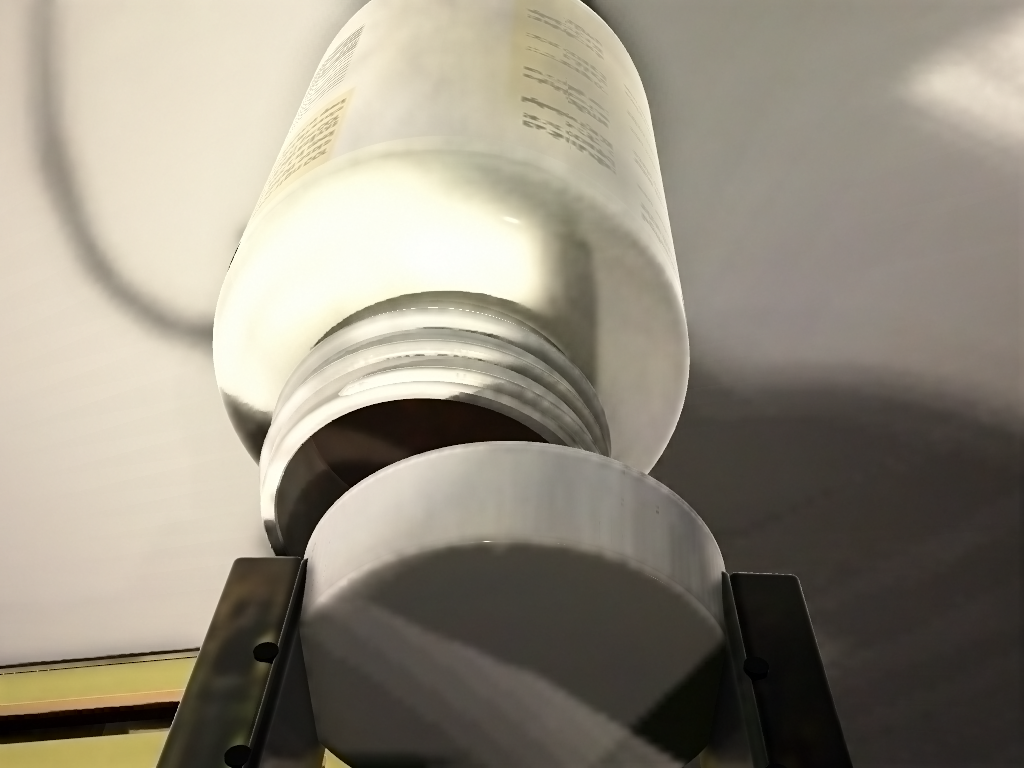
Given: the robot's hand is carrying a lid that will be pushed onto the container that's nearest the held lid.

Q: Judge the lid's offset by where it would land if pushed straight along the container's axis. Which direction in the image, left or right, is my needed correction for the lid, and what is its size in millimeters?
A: Left, 8.5 mm
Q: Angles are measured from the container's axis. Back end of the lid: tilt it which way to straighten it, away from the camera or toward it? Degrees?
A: Toward the camera, 4°
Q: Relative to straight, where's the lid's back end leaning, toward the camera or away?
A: It's leaning away from the camera.
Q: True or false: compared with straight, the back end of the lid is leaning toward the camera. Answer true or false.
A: false
